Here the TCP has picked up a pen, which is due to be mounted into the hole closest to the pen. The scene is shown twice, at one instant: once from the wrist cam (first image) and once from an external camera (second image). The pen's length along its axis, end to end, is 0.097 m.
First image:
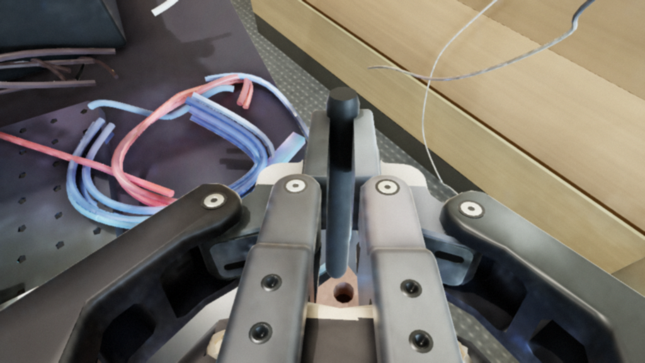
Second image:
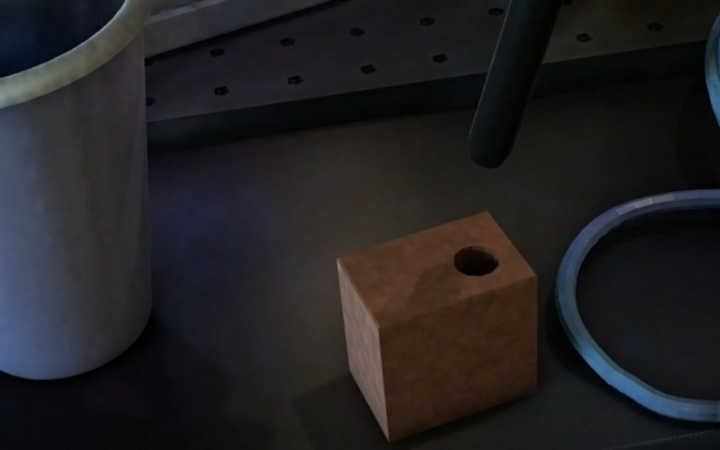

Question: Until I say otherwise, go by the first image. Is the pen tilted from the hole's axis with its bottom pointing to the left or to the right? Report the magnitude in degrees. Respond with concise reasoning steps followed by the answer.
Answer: Bottom at (336, 270)
50 mm back along its center line: (338, 199)
If it were straight, that would be at (335, 228)
The difference has a component of 2.9 px to the right
At about 2.57 px/mm, that's 2.9 / 2.57 = 1.1 mm
Its back end leans asin(1.1 / 50) = 1° that way, so its bottom points to the left
Final answer: 1° left
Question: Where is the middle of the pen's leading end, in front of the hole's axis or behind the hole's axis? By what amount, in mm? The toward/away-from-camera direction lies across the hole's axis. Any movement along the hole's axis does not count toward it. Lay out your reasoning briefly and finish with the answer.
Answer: The first image: bottom at (336, 270), hole at (343, 292)
The second image: bottom at (486, 155), hole at (476, 260)
Let g be the gap along the axis, d the offset away from the first image's camera, and s the offset to the right in the first image
s ≈ -4.1 mm
In the first image it looks 9.9 mm out along the axis: 0.26 g + 0.96 d + 0.04 s = 9.9
In the second image it looks 25.0 mm out along the axis: 0.75 g - 0.17 d - 0.63 s = 25.0
Solving: g = 30.4 mm, d = 2.3 mm
Final answer: 2.3 mm behind
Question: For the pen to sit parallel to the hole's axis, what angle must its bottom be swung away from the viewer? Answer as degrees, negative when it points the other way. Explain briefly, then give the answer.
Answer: If it were straight, the pen would be seen about 18° from end-on
It's seen about 34° from end-on
Its back end leans 34 - 18 = 16° away from the viewer, so its bottom points toward the viewer
Final answer: 16
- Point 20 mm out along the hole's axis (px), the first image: (344, 281)
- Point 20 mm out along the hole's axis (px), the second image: (474, 198)
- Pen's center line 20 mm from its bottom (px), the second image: (507, 91)
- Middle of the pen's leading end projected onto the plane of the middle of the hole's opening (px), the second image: (488, 251)
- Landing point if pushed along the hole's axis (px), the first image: (336, 288)
